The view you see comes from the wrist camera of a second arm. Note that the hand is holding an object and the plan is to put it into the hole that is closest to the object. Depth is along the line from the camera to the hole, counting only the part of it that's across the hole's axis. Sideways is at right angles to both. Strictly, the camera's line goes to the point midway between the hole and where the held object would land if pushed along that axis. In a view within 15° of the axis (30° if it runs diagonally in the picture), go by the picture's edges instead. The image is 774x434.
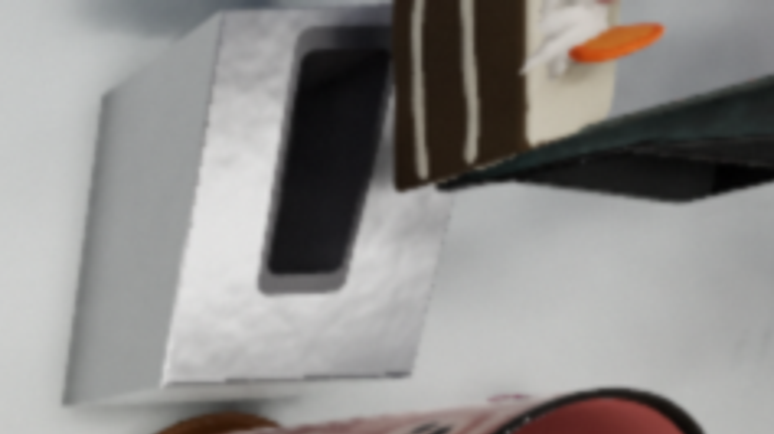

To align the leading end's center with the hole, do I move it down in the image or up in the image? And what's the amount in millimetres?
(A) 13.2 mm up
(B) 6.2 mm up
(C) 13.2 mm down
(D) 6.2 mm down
C
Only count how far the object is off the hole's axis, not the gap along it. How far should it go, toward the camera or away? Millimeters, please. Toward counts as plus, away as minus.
+8.6 mm
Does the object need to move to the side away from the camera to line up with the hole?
No
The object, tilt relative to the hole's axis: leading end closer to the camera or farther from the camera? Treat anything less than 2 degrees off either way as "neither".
Farther
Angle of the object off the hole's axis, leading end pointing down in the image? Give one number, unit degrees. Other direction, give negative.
-0.3
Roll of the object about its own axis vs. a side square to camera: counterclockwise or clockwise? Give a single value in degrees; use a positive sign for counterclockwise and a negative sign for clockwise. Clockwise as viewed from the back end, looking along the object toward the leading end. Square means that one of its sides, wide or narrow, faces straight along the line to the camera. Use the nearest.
-8.4
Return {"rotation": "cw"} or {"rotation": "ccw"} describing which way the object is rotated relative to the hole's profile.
{"rotation": "ccw"}
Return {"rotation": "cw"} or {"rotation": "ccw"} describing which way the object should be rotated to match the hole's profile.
{"rotation": "cw"}
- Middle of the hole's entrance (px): (325, 164)
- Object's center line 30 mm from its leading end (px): (553, 12)
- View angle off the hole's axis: 46.2 degrees
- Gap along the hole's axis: 24.7 mm
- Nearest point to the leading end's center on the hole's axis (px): (407, 129)
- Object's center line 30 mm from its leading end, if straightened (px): (559, 9)
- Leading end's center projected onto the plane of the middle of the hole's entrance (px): (344, 113)
